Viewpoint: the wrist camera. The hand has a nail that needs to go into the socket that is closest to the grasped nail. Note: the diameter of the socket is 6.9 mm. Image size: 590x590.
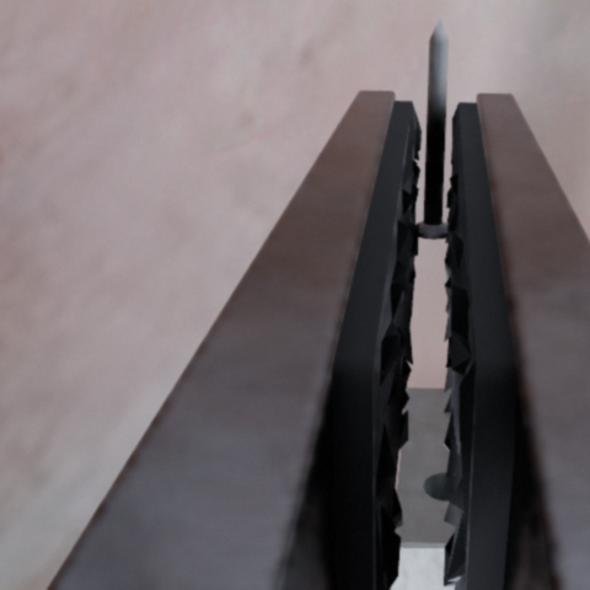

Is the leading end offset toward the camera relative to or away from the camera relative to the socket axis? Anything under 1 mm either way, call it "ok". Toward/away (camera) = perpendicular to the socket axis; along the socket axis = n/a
Toward
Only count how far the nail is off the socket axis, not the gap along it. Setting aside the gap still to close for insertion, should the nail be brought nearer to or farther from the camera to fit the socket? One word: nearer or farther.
farther
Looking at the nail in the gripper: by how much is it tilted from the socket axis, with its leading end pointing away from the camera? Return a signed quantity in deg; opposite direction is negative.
-0.3
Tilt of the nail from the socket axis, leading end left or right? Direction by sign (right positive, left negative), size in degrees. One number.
-0.9
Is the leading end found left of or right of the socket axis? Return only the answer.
Left
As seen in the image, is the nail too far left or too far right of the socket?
Too far left
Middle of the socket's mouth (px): (447, 486)
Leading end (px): (432, 233)
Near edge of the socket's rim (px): (446, 501)
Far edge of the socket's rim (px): (447, 472)
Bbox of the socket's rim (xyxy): [422, 472, 471, 501]
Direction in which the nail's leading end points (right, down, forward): [-0.03, 0.97, 0.23]
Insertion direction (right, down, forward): [-0.02, 0.97, 0.23]
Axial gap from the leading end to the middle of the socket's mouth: 41.5 mm
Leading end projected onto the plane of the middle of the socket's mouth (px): (426, 550)
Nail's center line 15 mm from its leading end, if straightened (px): (434, 101)
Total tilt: 1.0 deg
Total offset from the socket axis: 14.0 mm
